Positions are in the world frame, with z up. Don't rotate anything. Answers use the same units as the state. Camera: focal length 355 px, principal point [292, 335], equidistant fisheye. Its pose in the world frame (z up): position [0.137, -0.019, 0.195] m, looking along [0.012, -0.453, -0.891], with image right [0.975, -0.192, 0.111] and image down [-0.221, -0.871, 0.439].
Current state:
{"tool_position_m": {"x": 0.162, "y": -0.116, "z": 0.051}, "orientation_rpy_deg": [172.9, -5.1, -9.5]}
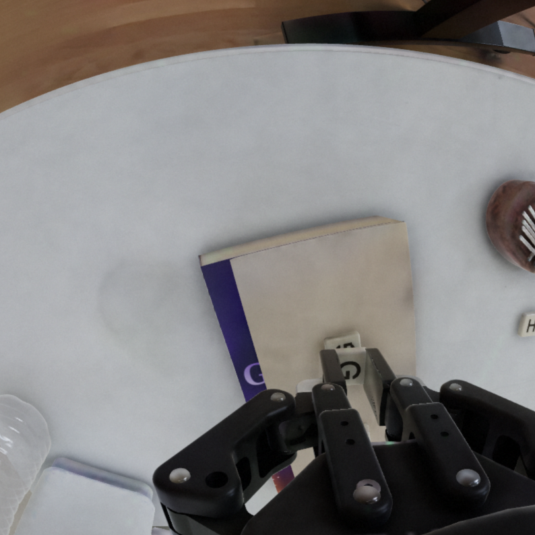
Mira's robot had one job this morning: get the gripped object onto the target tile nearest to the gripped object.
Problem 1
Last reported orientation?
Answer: [172.9, -5.1, -9.5]
